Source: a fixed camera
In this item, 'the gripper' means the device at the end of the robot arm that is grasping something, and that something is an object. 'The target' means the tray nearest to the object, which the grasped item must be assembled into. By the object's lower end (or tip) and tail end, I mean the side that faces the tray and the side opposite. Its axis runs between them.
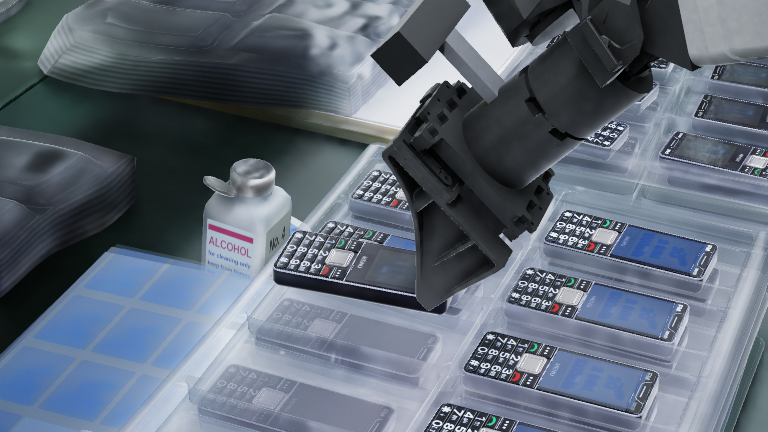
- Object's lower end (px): (367, 281)
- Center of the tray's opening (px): (365, 307)
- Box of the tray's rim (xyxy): [240, 253, 488, 367]
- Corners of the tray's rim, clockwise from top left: (292, 253), (488, 300), (446, 367), (240, 314)
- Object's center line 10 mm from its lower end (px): (367, 268)
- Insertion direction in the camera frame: [-0.03, 0.86, 0.51]
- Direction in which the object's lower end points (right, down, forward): [-0.04, 0.85, 0.52]
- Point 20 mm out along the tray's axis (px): (366, 282)
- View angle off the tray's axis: 56°
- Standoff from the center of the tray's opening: 20.3 mm
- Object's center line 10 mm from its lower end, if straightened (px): (367, 268)
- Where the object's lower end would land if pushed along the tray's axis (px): (366, 307)

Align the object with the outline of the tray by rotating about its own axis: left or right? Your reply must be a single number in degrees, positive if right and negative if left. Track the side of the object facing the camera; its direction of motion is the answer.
-6

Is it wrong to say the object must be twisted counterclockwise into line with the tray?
Yes

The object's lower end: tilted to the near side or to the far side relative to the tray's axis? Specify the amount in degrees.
1° to the far side

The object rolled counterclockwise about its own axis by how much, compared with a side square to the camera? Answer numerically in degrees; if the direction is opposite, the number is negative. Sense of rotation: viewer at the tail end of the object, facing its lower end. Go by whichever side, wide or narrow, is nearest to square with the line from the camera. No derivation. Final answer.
-15
